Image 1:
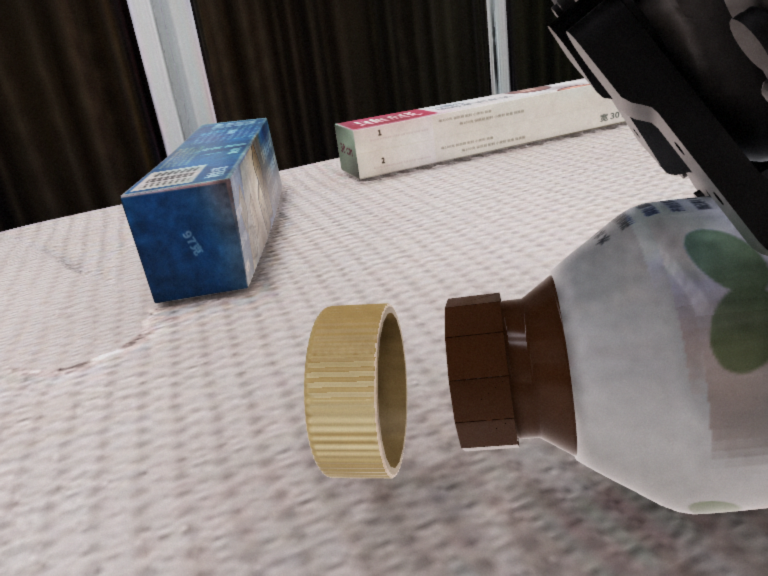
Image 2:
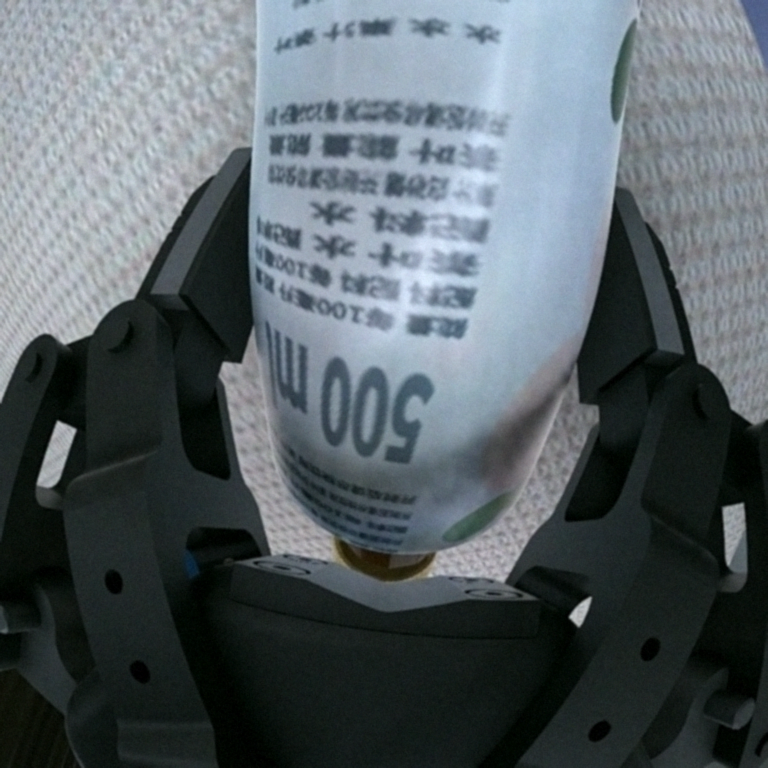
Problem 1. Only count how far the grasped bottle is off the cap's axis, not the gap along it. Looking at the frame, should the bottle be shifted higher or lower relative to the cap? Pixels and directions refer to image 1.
Lower

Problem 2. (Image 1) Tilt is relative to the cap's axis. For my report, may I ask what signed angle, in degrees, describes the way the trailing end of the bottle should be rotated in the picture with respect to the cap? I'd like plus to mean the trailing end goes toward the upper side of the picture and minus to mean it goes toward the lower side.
-4°

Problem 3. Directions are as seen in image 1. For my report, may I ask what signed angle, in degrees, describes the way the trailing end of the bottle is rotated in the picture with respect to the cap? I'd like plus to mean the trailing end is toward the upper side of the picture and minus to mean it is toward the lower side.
+4°

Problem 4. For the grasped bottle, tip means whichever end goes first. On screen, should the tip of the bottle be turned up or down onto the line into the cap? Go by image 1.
up

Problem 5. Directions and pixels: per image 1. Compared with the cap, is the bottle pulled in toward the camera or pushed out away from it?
Pulled in

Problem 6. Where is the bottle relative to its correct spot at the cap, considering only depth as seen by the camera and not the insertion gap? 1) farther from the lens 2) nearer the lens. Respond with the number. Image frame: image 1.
2
